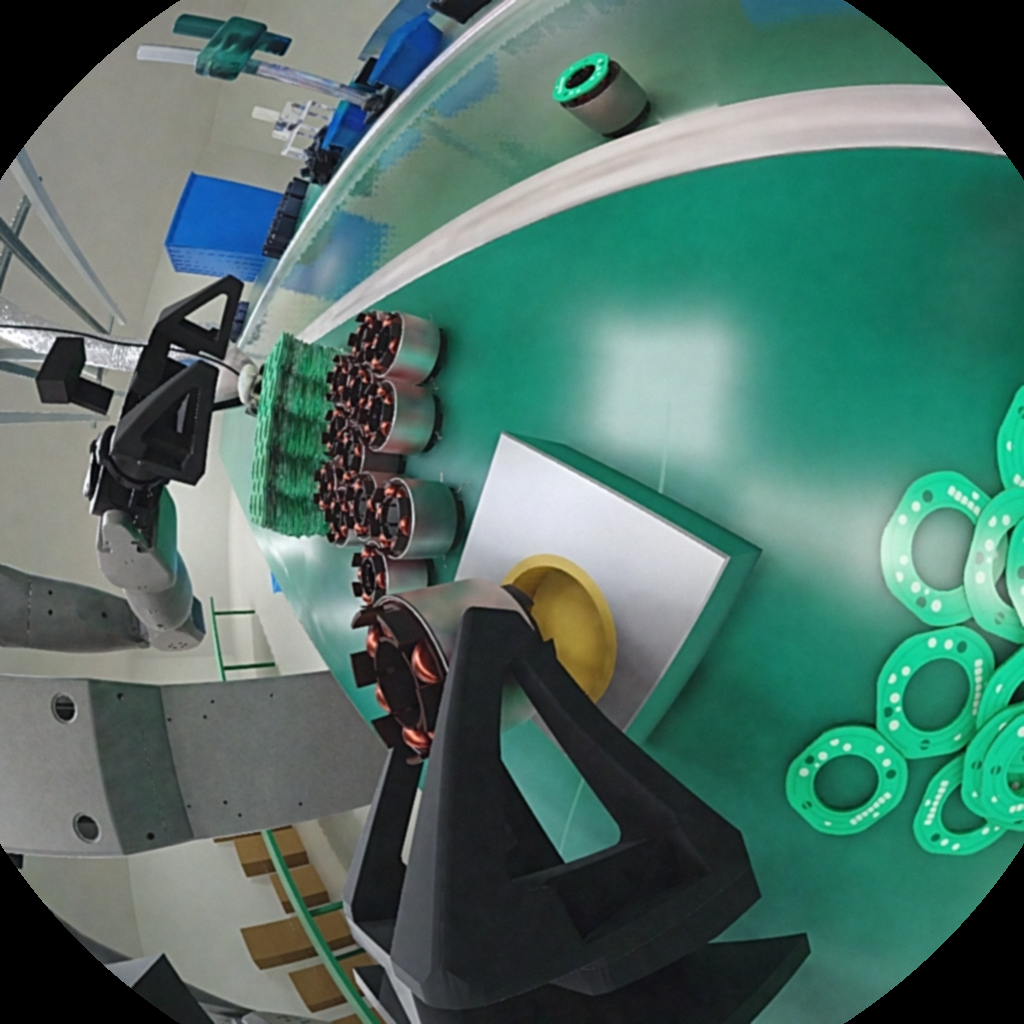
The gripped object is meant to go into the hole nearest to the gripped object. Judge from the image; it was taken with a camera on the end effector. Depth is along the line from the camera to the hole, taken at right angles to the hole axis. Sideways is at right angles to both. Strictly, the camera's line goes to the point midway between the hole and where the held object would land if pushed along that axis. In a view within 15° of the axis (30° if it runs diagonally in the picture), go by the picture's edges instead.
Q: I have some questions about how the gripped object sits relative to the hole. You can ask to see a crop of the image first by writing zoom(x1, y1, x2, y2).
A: zoom(360, 450, 720, 810)
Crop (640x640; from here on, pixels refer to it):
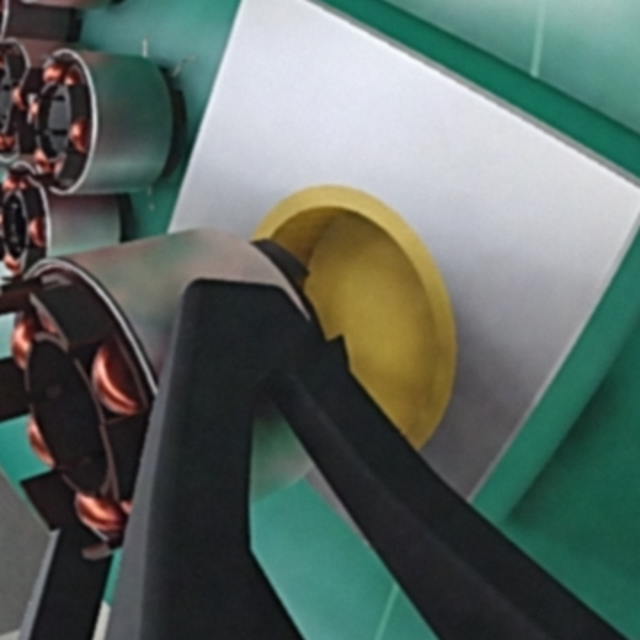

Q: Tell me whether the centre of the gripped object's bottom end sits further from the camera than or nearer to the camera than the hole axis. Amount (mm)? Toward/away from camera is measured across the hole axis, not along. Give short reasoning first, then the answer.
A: Leading end at (259, 350), hole at (332, 332)
Gap along the axis ≈ 21.1 mm
Pushed straight in, it lands at (343, 329)
Its miss has a component of 12.0 px nearer to the camera
Scale that way ≈ 3.8 px/mm
Offset = 12.0 / 3.8 = 3.2 mm
Answer: Nearer, 3.2 mm

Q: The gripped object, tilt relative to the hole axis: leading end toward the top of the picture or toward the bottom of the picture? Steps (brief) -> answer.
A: Leading end at (259, 350)
30 mm back along its center line: (106, 403)
If it were straight, that would be at (103, 384)
The difference has a component of 20.0 px toward the bottom of the picture
At about 6.82 px/mm, that's 20.0 / 6.82 = 2.9 mm
Its back end leans asin(2.9 / 30) = 6° that way, so its leading end points toward the top of the picture
Answer: Up
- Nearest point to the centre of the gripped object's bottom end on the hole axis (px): (247, 352)
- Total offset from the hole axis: 3.2 mm
